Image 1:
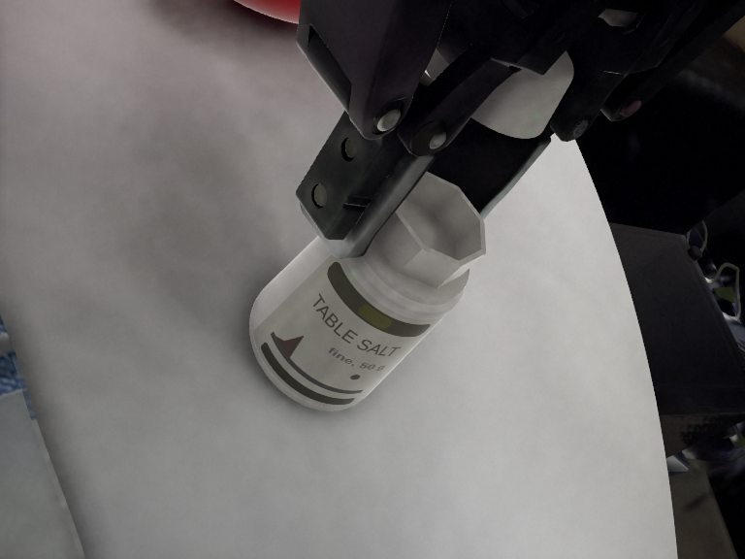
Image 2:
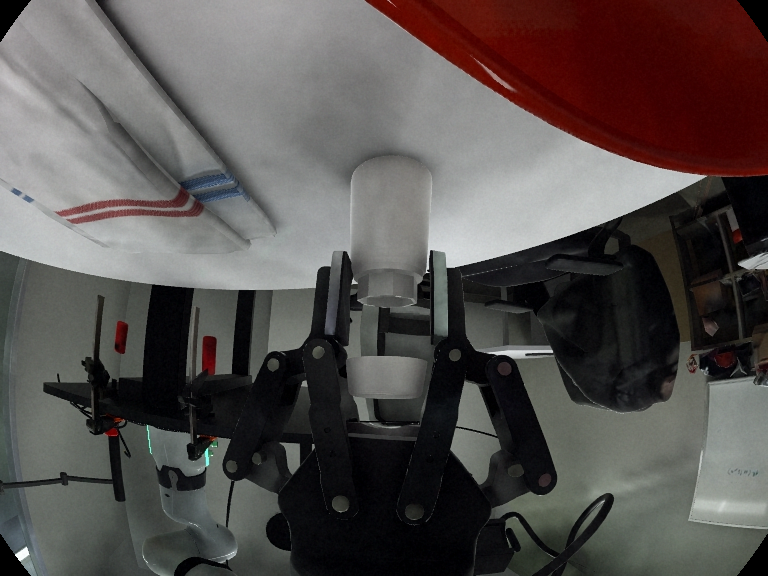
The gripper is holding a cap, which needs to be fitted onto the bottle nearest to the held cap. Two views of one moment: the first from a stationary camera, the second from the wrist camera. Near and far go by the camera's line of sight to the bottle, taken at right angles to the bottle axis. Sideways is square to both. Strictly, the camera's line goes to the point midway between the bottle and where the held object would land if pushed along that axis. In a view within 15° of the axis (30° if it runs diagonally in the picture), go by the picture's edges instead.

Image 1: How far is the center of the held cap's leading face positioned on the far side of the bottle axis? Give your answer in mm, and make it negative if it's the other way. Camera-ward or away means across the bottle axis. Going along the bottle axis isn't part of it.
8
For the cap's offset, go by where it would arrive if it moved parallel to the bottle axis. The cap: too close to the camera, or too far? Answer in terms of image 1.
Too far
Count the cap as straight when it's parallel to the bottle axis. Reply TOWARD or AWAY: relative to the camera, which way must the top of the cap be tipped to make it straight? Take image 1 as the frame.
TOWARD
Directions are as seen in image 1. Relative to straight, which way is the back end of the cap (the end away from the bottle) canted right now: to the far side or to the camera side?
Far side
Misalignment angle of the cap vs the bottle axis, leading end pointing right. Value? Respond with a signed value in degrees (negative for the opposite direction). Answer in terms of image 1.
6
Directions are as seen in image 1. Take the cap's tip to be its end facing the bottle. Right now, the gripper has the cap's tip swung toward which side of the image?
Right
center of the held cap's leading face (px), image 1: (484, 84)
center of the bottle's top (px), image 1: (441, 216)
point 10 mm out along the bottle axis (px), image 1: (465, 191)
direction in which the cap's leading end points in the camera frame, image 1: [-0.46, 0.62, 0.64]
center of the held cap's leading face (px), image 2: (386, 362)
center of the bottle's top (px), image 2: (387, 301)
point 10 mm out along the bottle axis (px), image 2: (386, 323)
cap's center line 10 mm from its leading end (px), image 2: (385, 387)
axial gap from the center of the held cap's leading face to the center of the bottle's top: 28 mm
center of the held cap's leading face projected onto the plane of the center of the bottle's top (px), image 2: (388, 294)
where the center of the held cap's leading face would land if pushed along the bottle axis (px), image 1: (414, 163)
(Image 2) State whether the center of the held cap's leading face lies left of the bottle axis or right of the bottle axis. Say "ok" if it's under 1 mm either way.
ok
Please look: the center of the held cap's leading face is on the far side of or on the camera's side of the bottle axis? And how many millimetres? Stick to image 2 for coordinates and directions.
camera's side, 16 mm
